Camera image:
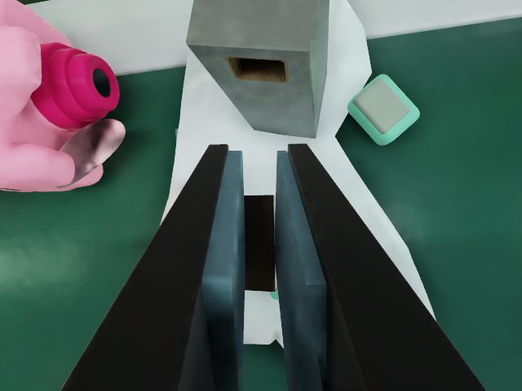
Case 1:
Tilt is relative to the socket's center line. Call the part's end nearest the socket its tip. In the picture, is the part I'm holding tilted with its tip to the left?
Yes
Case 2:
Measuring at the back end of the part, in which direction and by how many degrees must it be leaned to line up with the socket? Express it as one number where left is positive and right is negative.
+11°
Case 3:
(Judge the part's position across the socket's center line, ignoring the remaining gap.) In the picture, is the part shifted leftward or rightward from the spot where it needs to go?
It's shifted rightward.
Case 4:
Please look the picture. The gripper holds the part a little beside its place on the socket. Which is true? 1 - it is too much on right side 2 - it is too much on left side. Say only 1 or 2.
1
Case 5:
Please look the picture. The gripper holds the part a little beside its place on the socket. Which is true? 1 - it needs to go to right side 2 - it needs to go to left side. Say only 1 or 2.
2
